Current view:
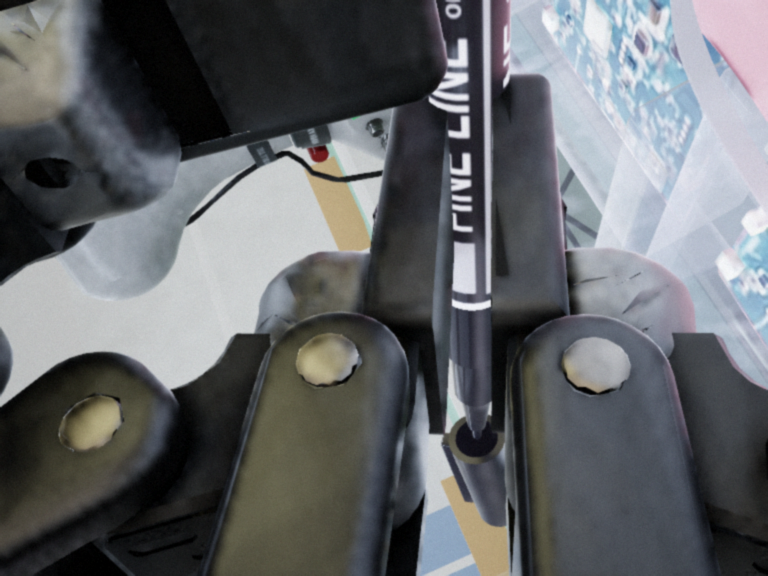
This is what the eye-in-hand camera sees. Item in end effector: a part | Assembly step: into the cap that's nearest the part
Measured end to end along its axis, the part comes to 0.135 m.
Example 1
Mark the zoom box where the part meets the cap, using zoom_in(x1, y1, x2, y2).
zoom_in(380, 340, 570, 530)
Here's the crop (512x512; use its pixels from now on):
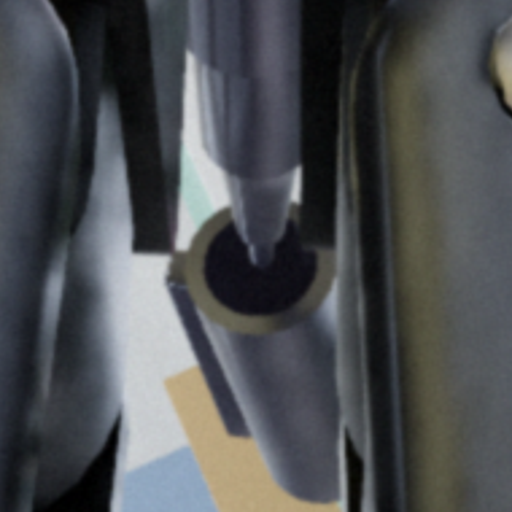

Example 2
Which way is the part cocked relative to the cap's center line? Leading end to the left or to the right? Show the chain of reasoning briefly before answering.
Leading end at (261, 264)
20 mm back along its center line: (256, 83)
If it were straight, that would be at (210, 109)
The difference has a component of 52.3 px to the right
At about 16.11 px/mm, that's 52.3 / 16.11 = 3.2 mm
Its rear end leans asin(3.2 / 20) = 9° that way, so its leading end points to the left
Answer: Left

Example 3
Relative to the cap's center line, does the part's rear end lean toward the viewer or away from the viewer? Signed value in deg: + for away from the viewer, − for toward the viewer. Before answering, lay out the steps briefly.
Leading end at (261, 264)
20 mm back along its center line: (256, 83)
If it were straight, that would be at (210, 109)
The difference has a component of 12.9 px away from the viewer
At about 13.42 px/mm, that's 12.9 / 13.42 = 1.0 mm
Its rear end leans asin(1.0 / 20) = 3° that way, so its leading end points toward the viewer
Answer: 3

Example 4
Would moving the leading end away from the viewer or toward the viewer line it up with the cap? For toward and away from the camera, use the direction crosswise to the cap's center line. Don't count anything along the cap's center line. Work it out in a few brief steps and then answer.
Leading end at (261, 264), cap at (260, 264)
Gap along the axis ≈ 2.8 mm
Pushed straight in, it lands at (268, 284)
Its miss has a component of 21.6 px toward the viewer
Scale that way ≈ 12.65 px/mm
Offset = 21.6 / 12.65 = 1.7 mm
Answer: Away
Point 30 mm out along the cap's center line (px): (180, 22)
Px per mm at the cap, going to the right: 14.1
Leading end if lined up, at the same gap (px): (253, 244)
